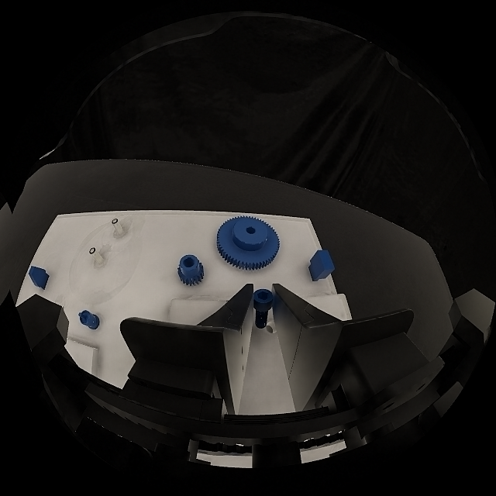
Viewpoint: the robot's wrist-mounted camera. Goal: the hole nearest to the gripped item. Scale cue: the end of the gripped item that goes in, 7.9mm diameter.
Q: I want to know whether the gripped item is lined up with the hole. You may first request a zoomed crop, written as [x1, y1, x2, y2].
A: [200, 260, 300, 360]
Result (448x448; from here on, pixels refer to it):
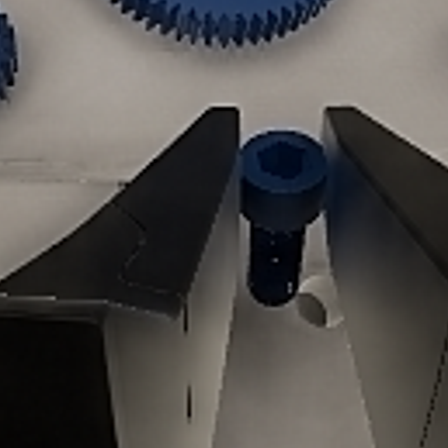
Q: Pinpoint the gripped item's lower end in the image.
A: (273, 286)
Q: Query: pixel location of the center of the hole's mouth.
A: (323, 300)
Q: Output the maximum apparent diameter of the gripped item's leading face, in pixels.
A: 52 px
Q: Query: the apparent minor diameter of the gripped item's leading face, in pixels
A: 40 px
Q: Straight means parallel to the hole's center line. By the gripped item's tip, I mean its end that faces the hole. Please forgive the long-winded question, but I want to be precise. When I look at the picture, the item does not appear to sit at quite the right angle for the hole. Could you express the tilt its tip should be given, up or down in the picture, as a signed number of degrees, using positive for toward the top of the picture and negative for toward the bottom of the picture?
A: +24°
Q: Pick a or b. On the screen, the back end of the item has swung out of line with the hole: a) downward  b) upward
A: b
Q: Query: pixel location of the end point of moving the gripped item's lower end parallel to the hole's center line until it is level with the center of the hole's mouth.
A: (265, 294)
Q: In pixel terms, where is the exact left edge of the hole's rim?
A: (296, 300)
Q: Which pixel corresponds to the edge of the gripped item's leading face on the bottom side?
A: (274, 306)
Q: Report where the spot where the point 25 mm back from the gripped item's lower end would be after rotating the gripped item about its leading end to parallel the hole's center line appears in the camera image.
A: (317, 241)
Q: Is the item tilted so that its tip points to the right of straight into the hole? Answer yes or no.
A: yes
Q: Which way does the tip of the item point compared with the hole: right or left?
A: Right
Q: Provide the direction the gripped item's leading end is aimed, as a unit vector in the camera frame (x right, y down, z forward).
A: [0.00, 0.88, 0.47]
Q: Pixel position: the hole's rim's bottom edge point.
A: (325, 326)
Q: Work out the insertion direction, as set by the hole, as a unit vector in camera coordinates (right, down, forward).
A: [-0.16, 0.60, 0.78]
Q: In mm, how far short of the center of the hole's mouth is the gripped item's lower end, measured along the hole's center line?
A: 5.8 mm
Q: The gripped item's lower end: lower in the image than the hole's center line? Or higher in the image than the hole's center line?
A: Higher
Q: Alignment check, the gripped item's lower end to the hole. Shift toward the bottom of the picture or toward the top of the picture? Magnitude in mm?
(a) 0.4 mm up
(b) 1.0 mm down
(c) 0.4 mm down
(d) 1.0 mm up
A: b
